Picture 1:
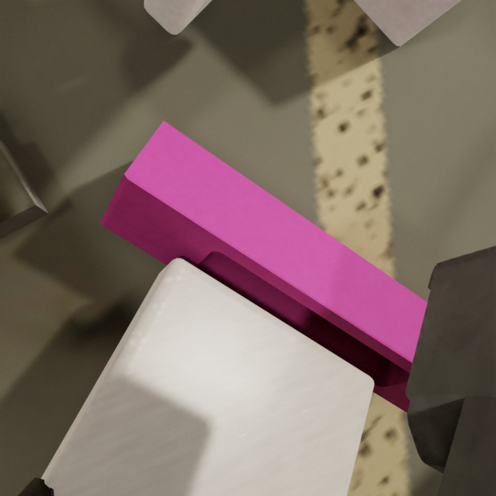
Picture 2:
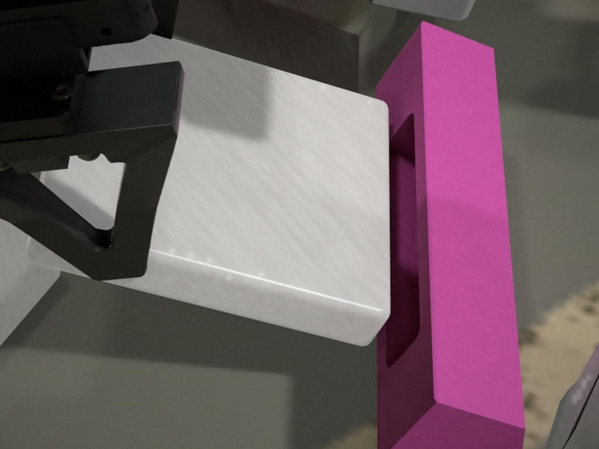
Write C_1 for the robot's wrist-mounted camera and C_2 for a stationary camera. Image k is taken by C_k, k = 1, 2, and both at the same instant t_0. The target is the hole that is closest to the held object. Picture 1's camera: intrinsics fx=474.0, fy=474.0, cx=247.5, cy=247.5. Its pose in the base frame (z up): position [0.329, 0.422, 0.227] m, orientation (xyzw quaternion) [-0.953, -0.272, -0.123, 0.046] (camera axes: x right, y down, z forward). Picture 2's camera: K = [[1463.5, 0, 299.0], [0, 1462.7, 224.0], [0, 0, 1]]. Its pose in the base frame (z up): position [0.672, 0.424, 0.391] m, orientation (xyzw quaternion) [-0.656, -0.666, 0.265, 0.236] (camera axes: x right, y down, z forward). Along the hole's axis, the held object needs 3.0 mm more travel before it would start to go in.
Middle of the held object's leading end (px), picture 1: (271, 324)
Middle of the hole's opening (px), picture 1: (306, 325)
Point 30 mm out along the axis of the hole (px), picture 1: (280, 407)
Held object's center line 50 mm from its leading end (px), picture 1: (213, 470)
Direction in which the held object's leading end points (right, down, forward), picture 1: [0.37, -0.78, 0.51]
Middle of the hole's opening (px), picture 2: (400, 233)
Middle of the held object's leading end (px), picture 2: (380, 219)
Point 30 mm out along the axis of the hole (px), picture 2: (306, 201)
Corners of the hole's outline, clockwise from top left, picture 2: (413, 108), (420, 334), (386, 372), (384, 148)
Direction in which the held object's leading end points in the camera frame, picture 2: [0.93, 0.25, 0.25]
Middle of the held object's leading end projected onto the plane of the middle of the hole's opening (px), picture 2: (389, 222)
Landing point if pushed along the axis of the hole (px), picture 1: (274, 317)
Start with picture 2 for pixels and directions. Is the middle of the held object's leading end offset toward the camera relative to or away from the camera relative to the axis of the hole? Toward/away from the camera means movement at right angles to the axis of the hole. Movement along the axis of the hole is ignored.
Away
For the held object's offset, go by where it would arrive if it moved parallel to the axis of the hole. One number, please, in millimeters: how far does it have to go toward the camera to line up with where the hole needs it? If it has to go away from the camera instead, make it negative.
+11.5 mm
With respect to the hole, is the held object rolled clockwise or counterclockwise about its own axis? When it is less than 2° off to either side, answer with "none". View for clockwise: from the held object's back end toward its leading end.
none
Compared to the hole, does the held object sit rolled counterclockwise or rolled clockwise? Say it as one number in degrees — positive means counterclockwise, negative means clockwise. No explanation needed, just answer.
-1
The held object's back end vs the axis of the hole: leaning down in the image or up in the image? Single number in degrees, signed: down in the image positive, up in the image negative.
3
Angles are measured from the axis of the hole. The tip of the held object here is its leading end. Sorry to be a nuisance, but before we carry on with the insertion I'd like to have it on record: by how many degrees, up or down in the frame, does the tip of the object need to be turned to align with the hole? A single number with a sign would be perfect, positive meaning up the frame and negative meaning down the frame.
-3°
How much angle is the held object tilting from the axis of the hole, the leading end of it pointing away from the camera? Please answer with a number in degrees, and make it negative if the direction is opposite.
-3
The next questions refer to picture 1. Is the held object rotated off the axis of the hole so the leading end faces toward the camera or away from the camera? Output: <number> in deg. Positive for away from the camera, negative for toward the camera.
-4
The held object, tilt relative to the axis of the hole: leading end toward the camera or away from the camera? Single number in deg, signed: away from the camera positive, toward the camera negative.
-4
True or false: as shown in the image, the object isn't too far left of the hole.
False
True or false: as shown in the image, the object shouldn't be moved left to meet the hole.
True
